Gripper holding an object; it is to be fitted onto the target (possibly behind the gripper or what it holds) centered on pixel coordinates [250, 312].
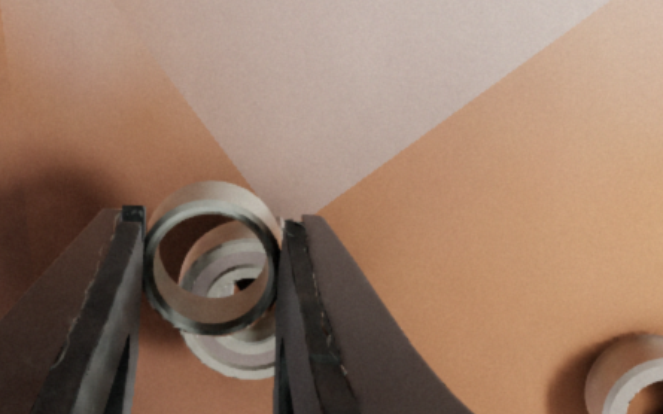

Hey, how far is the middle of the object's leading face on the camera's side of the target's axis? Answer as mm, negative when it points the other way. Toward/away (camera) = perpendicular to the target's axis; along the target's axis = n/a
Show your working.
Leading end at (213, 244), target at (250, 312)
Gap along the axis ≈ 9.3 mm
Pushed straight on, it lands at (214, 213)
Its miss has a component of 98.7 px towards the camera
Scale that way ≈ 6.67 px/mm
Offset = 98.7 / 6.67 = 14.8 mm
Answer: 14.8

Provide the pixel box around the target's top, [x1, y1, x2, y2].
[174, 241, 324, 381]

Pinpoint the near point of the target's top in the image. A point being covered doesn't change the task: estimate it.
(250, 240)

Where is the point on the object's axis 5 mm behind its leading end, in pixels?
(211, 263)

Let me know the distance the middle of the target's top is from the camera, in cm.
12.2 cm

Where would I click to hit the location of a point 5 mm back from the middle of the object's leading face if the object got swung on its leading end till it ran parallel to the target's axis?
(212, 263)
